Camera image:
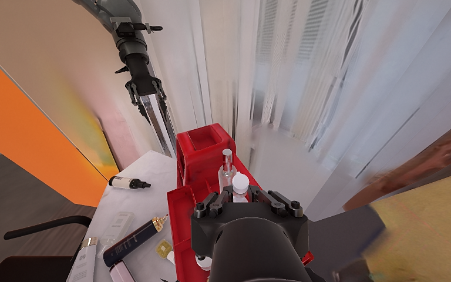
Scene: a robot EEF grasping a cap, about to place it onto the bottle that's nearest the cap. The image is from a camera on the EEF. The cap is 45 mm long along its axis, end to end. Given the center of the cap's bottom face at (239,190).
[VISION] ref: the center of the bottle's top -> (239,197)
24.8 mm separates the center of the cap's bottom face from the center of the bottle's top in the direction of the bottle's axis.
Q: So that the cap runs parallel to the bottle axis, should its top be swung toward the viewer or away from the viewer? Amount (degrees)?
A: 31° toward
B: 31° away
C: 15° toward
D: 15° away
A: D
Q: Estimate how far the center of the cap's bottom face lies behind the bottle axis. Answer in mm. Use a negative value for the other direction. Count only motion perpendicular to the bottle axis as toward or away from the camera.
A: -2.3
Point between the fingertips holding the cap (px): (239,185)
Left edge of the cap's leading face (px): (232,189)
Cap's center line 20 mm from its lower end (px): (240,186)
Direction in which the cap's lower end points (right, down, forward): [0.06, 0.59, 0.80]
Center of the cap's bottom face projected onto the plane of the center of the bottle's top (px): (239,198)
